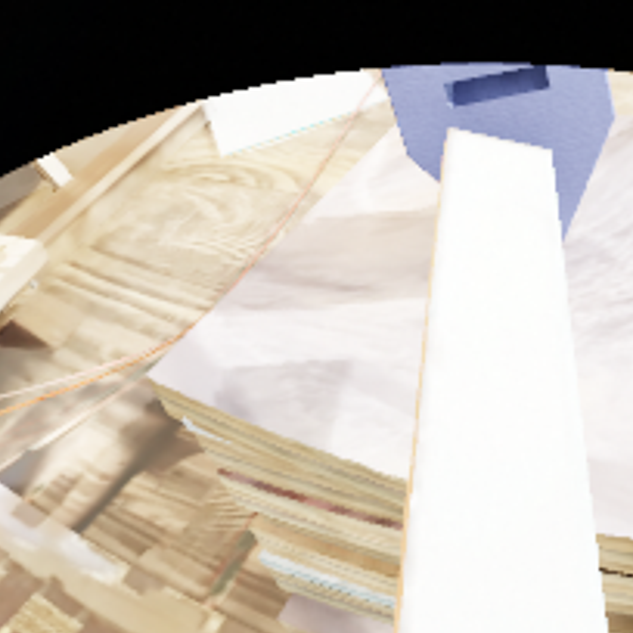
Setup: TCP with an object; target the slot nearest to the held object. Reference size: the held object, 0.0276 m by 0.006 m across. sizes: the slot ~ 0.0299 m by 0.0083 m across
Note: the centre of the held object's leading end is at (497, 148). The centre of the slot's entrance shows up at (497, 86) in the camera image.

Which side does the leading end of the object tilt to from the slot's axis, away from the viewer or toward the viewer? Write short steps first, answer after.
Leading end at (497, 148)
50 mm back along its center line: (497, 255)
If it were straight, that would be at (499, 269)
The difference has a component of 13.1 px toward the viewer
At about 3.46 px/mm, that's 13.1 / 3.46 = 3.8 mm
Its tail end leans asin(3.8 / 50) = 4° that way, so its leading end points away from the viewer
Answer: away
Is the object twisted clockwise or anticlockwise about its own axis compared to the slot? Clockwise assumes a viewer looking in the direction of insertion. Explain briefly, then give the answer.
Across its leading end, its midline runs from (446, 137) to (547, 159)
Matched to the slot, that would run from (447, 158) to (548, 138)
So it's rolled about 27° clockwise
Answer: clockwise
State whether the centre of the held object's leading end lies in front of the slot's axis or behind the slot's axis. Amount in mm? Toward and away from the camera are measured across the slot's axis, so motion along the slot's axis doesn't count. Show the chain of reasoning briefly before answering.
Leading end at (497, 148), slot at (497, 86)
Gap along the axis ≈ 27.4 mm
Pushed straight in, it lands at (497, 98)
Its miss has a component of 12.4 px away from the viewer
Scale that way ≈ 2.99 px/mm
Offset = 12.4 / 2.99 = 4.1 mm
Answer: behind, 4.1 mm
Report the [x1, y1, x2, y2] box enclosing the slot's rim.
[443, 63, 550, 107]
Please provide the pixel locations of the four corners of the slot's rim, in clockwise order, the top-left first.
(443, 83), (544, 63), (550, 88), (450, 107)
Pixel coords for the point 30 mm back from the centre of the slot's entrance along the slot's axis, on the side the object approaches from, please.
(497, 140)
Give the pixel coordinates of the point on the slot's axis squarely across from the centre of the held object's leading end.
(497, 135)
